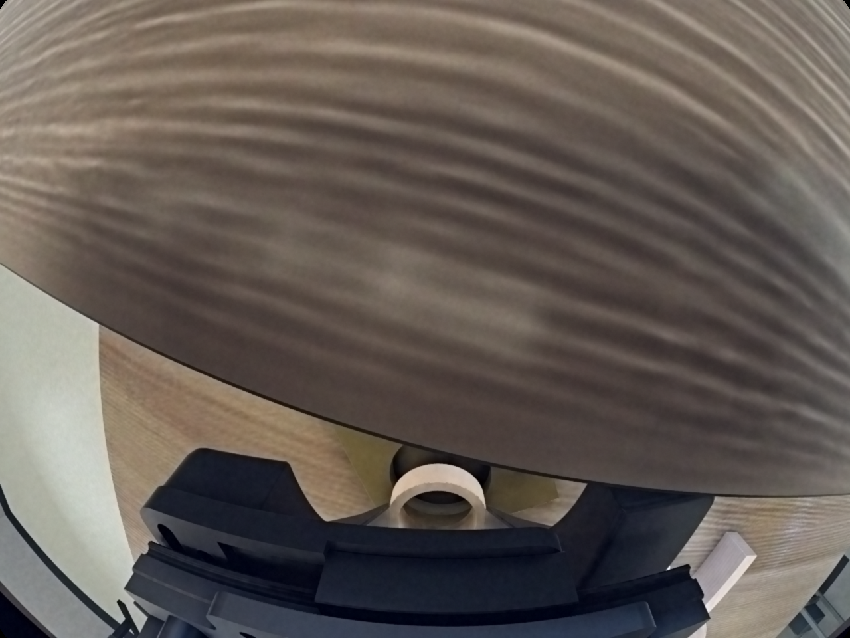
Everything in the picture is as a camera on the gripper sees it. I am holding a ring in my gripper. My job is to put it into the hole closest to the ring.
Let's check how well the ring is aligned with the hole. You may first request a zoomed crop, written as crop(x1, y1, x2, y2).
crop(360, 400, 540, 580)
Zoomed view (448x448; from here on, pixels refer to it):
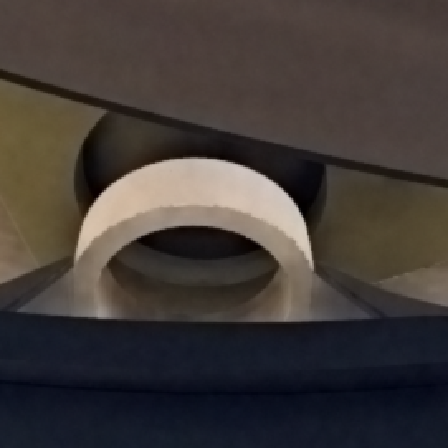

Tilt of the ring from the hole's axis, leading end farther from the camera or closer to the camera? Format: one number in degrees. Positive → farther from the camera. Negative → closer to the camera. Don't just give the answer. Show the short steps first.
If it were straight, the ring would be seen about 38° from end-on
It's seen about 37° from end-on
Its tail end leans 38 - 37 = 1° closer to the camera, so its leading end points farther from the camera
Answer: 1

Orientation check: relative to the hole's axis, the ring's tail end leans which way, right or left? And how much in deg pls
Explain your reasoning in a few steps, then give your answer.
Leading end at (193, 250)
10 mm back along its center line: (193, 283)
If it were straight, that would be at (189, 283)
The difference has a component of 3.3 px right
At about 5.79 px/mm, that's 3.3 / 5.79 = 0.6 mm
Its tail end leans asin(0.6 / 10) = 3° that way, so its leading end points left
Answer: right, 3°

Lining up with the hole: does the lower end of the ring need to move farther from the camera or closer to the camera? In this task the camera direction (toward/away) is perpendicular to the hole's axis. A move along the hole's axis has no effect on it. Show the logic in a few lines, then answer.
Leading end at (193, 250), hole at (199, 191)
Gap along the axis ≈ 5.3 mm
Pushed straight in, it lands at (195, 233)
Its miss has a component of 42.1 px farther from the camera
Scale that way ≈ 4.28 px/mm
Offset = 42.1 / 4.28 = 9.8 mm
Answer: closer

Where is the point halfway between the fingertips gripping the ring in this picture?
(186, 279)

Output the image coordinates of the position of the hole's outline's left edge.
(74, 176)

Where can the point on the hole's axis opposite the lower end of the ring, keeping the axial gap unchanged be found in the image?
(198, 207)
